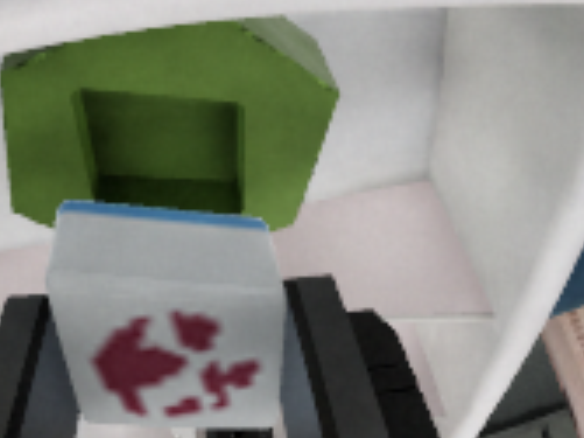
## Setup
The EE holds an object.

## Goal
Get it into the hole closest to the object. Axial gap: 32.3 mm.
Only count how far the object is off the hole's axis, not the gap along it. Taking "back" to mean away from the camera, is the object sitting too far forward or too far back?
too far forward

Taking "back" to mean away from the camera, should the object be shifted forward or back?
back

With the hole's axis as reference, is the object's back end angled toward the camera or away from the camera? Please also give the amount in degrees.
Toward, 12.1 degrees

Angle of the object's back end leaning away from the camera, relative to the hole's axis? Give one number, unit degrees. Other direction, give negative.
-12.1
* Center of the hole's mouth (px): (164, 158)
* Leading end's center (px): (171, 279)
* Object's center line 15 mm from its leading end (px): (174, 348)
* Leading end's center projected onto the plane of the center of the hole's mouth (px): (163, 146)
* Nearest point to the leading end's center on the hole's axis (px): (172, 291)
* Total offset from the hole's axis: 0.32 cm
